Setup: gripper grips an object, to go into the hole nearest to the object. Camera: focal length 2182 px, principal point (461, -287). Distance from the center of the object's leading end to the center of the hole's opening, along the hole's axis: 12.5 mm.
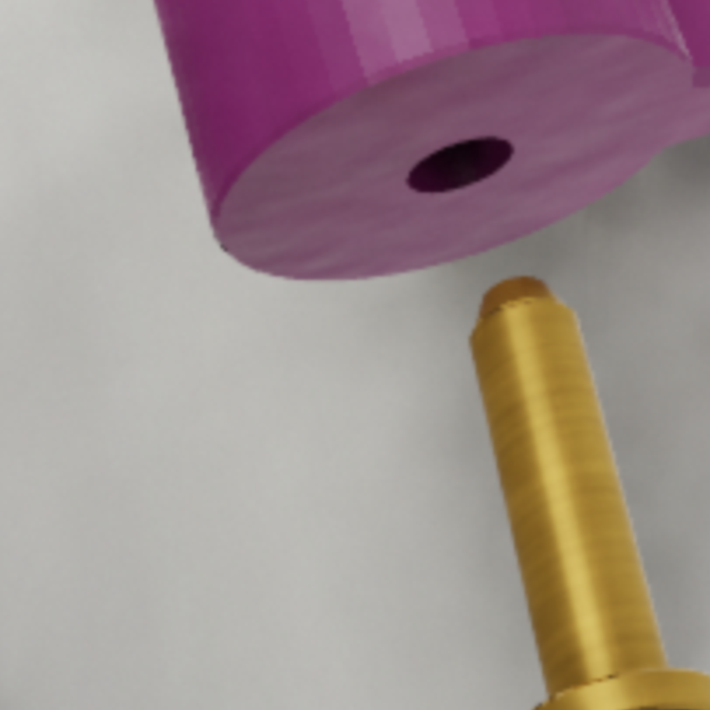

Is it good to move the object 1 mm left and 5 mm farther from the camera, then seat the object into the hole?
No. Swing the object's rear end 4 degrees right and 10 degrees farther from the camera, pivoting on its leading end. Then make that move, and push it straight in.
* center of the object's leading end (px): (514, 291)
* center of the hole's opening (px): (460, 165)
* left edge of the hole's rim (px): (407, 183)
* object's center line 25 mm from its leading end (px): (595, 630)
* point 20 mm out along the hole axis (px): (541, 411)
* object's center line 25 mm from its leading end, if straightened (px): (629, 639)
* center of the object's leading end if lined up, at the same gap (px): (509, 315)
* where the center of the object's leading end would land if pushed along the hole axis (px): (463, 139)
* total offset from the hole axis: 5 mm
